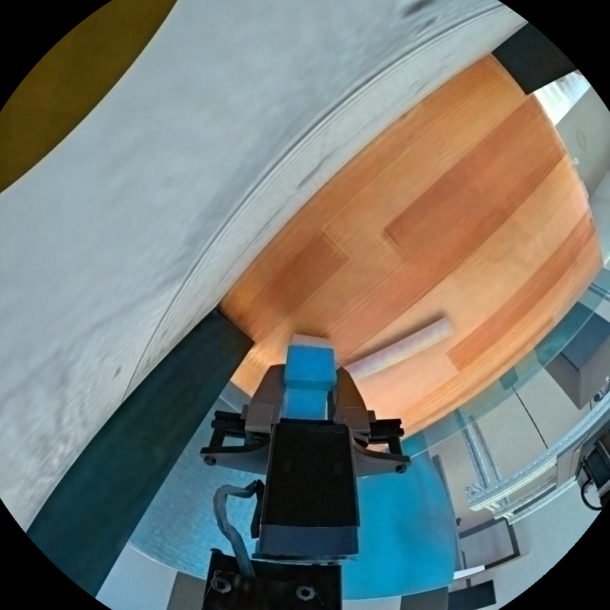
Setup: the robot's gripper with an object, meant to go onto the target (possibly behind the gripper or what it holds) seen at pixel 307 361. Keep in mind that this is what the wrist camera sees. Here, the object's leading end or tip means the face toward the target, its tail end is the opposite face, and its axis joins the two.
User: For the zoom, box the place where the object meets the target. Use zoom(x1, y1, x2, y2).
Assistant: zoom(260, 330, 360, 430)
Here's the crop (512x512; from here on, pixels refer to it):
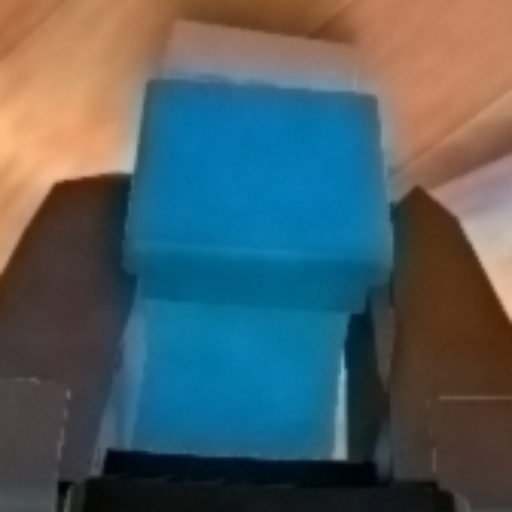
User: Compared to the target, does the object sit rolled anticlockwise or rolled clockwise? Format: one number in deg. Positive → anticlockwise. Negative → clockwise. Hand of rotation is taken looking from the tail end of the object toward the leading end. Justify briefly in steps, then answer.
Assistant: Across its leading end, its midline runs from [138, 240] to [347, 255]
Matched to the target, that would run from [138, 240] to [347, 255]
So it's rolled about 0°
So: 0
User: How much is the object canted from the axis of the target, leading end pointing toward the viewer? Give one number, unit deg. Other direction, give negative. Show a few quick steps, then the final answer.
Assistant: Leading end at [243, 248]
20 mm back along its center line: [239, 359]
If it were straight, that would be at [225, 349]
The difference has a component of 8.5 px away from the viewer
At about 5.43 px/mm, that's 8.5 / 5.43 = 1.6 mm
Its tail end leans asin(1.6 / 20) = 5° that way, so its leading end points toward the viewer
So: 5
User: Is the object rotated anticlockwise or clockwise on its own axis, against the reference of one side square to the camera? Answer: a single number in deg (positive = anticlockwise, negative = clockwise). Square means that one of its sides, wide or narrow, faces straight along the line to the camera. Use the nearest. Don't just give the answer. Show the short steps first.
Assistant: Across its leading end, its midline runs from [138, 240] to [347, 255]
Square to the camera, that would run from [138, 244] to [348, 251]
So it's rolled about 4° clockwise
So: -4
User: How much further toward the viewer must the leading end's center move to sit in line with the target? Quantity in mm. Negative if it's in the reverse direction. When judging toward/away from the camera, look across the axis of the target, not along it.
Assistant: -2.1
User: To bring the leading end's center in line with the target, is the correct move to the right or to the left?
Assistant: Left
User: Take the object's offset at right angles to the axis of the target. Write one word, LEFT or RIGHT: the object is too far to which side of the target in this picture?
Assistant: RIGHT
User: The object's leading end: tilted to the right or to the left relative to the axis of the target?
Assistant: Left
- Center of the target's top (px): [246, 159]
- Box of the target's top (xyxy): [148, 65, 354, 245]
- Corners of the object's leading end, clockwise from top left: [146, 70], [379, 87], [320, 387], [133, 374]
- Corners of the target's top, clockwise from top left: [157, 65], [354, 91], [329, 245], [148, 219]
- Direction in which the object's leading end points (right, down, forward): [0.03, -0.48, 0.88]
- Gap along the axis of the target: 23.2 mm
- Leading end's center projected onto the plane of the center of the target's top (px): [260, 151]
